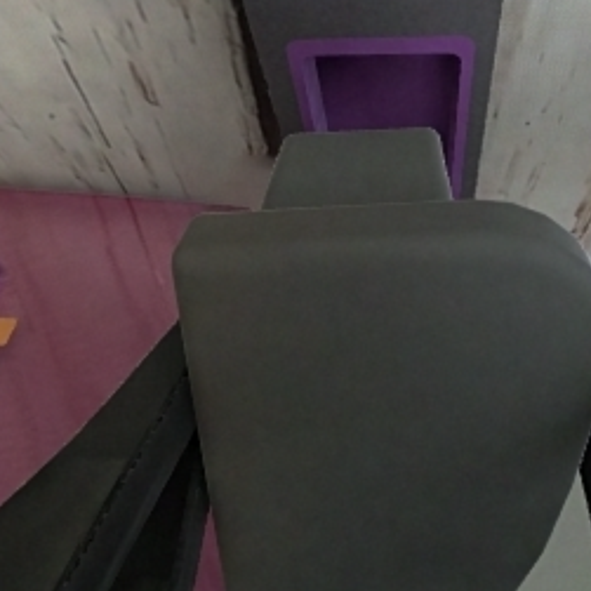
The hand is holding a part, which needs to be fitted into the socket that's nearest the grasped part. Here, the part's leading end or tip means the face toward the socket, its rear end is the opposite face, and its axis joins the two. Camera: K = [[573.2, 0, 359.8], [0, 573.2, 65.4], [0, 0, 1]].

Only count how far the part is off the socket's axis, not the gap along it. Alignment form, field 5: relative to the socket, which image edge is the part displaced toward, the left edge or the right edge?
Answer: Left edge
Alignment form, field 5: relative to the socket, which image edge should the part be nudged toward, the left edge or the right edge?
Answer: Right edge
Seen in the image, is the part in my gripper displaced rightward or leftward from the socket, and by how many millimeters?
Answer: Leftward, 3.5 mm
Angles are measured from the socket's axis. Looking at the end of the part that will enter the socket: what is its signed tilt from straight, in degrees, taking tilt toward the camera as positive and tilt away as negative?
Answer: -26°
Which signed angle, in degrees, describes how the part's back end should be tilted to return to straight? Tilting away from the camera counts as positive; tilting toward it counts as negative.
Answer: +26°
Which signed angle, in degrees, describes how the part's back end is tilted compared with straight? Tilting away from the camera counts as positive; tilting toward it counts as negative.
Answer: -26°
